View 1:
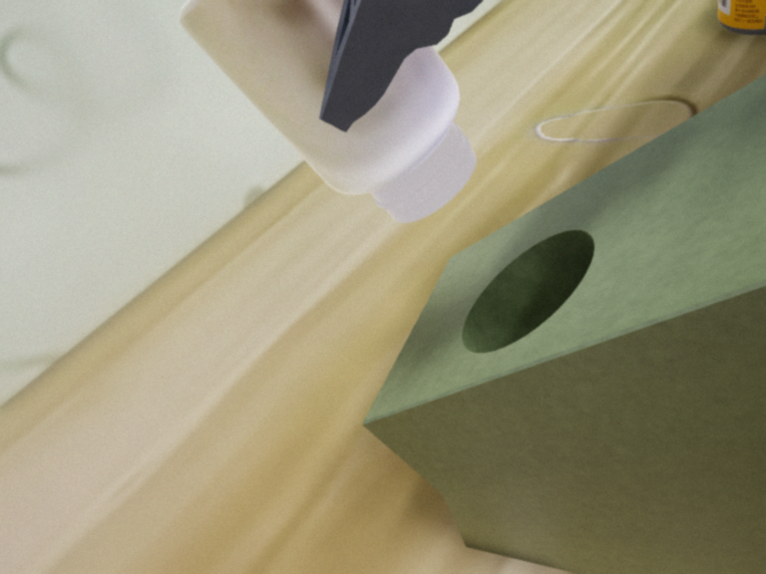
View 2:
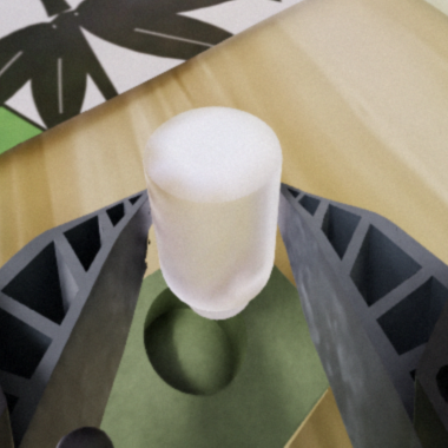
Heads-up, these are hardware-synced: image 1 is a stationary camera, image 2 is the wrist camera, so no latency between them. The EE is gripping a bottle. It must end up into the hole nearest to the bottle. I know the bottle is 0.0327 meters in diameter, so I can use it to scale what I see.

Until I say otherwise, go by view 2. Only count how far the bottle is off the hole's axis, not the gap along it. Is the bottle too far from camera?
No
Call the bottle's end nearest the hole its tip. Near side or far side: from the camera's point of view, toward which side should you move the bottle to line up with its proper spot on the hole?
Far side
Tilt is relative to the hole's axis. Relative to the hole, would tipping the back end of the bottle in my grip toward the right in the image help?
Yes
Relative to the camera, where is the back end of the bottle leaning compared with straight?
Toward the camera
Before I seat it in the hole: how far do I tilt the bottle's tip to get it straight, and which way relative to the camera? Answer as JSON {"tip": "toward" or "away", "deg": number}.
{"tip": "toward", "deg": 7}
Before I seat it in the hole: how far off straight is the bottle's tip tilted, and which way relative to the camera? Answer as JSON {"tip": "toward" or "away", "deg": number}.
{"tip": "away", "deg": 7}
